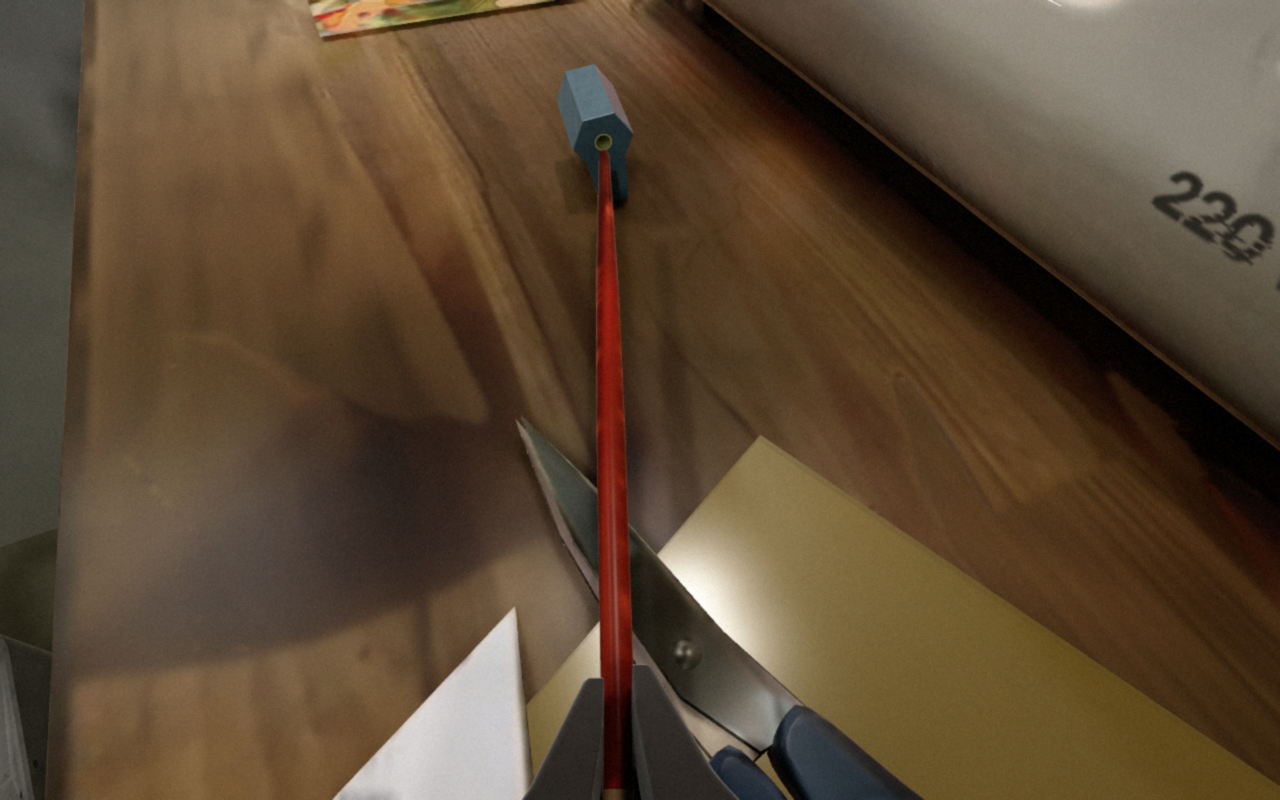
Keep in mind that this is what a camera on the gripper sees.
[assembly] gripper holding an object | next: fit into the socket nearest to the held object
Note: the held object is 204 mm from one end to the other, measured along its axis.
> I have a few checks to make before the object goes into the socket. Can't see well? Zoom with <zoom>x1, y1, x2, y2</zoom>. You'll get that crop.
<zoom>550, 120, 660, 230</zoom>
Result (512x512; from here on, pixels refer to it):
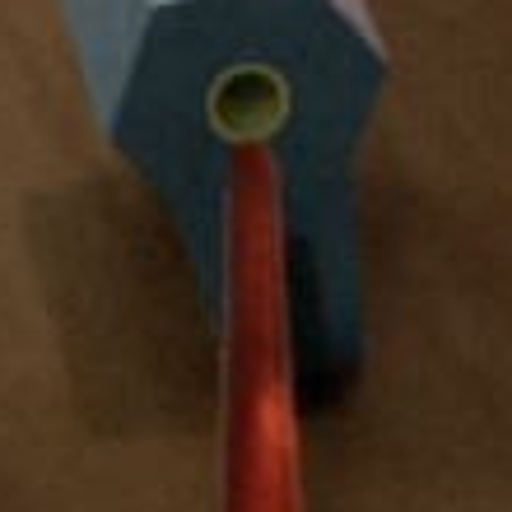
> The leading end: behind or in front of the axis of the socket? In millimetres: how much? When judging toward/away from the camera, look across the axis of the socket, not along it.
in front, 3.1 mm
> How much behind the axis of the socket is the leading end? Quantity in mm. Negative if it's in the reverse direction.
-3.1
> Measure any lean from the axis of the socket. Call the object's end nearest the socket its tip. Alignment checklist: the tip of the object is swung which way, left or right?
right
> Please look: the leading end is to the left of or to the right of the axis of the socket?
left
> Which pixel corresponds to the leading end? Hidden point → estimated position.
(251, 155)
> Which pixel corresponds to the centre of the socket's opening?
(248, 104)
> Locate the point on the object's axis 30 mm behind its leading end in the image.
(253, 427)
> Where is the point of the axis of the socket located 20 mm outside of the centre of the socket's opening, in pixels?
(308, 264)
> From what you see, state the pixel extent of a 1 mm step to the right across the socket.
13.7
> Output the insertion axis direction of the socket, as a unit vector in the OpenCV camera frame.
[-0.24, -0.79, 0.56]
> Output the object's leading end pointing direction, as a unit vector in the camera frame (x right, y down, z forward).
[-0.04, -0.82, 0.58]
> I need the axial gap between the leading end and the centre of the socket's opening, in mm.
10.4 mm
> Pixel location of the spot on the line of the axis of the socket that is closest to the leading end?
(278, 185)
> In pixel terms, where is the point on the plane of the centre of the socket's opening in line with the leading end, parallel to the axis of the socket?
(221, 73)
